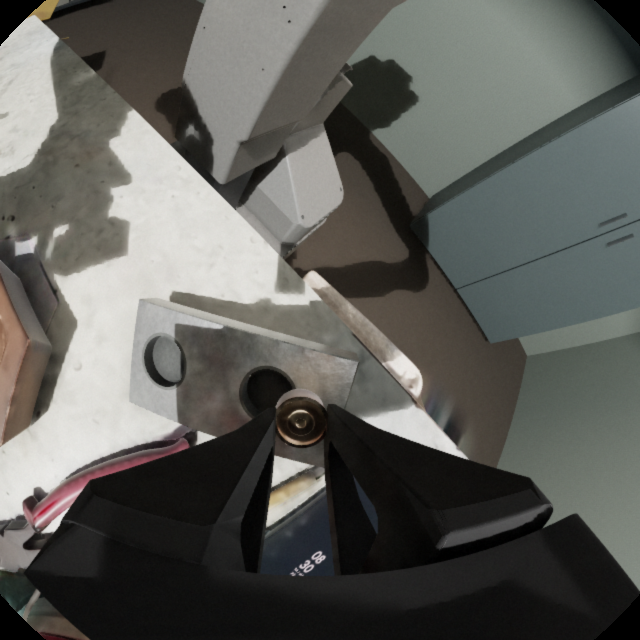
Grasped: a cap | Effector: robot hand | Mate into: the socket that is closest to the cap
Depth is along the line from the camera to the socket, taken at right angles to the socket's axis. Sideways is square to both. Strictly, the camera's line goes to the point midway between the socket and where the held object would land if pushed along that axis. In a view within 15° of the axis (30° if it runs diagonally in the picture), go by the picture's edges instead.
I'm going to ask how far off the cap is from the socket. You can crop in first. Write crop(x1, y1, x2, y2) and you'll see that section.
crop(200, 310, 390, 500)
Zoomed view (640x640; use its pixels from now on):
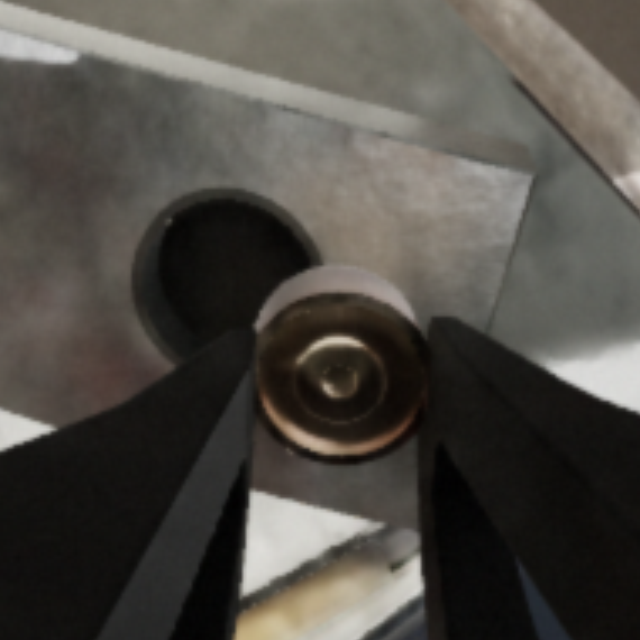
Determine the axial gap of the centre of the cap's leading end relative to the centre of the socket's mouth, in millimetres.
15.5
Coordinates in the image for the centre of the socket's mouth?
[228, 291]
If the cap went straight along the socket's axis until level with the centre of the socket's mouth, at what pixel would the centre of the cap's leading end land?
[348, 298]
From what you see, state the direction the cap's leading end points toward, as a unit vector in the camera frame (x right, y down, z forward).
[-0.06, -0.08, 1.00]
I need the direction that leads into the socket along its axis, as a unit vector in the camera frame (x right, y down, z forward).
[0.03, -0.10, 0.99]
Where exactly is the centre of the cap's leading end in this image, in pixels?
[337, 347]
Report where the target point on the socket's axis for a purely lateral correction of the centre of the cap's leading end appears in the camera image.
[201, 338]
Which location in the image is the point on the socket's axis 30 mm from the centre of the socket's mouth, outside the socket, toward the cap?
[170, 393]
